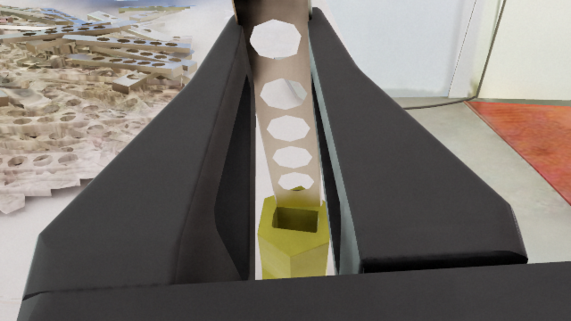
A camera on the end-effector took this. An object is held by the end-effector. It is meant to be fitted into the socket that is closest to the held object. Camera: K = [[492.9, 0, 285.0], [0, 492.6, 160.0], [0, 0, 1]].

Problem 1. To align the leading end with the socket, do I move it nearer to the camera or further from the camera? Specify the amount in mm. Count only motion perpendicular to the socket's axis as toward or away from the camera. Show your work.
Leading end at x=299, y=198, socket at x=295, y=219
Gap along the axis ≈ 9.7 mm
Pushed straight in, it lands at x=299, y=211
Its miss has a component of 7.8 px further from the camera
Scale that way ≈ 2.25 px/mm
Offset = 7.8 / 2.25 = 3.5 mm
Answer: Nearer, 3.5 mm
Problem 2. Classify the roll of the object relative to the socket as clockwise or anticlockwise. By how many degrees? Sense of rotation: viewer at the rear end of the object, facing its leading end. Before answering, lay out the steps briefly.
Across its leading end, its midline runs from x=276, y=199 to x=322, y=198
Matched to the socket, that would run from x=277, y=197 to x=322, y=200
So it's rolled about 6° anticlockwise
Answer: Anticlockwise, 6°
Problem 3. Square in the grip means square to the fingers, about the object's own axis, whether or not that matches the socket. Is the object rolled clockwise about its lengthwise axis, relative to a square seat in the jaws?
Yes
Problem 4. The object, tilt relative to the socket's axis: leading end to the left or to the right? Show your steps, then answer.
Leading end at x=299, y=198
50 mm back along its center line: x=288, y=112
If it were straight, that would be at x=300, y=111
The difference has a component of 12.0 px to the left
At about 3.41 px/mm, that's 12.0 / 3.41 = 3.5 mm
Its rear end leans asin(3.5 / 50) = 4° that way, so its leading end points to the right
Answer: Right
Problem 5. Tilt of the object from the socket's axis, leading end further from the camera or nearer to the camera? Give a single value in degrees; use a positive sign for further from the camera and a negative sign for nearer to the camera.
0
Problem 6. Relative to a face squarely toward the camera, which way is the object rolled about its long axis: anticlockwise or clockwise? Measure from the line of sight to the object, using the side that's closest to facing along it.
Clockwise
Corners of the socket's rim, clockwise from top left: x=274, y=206, x=320, y=211, x=317, y=233, x=271, y=227
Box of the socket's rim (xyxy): [271, 206, 320, 233]
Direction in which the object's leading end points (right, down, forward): [0.09, 0.57, 0.82]
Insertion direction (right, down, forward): [0.02, 0.58, 0.82]
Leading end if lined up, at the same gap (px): x=295, y=206
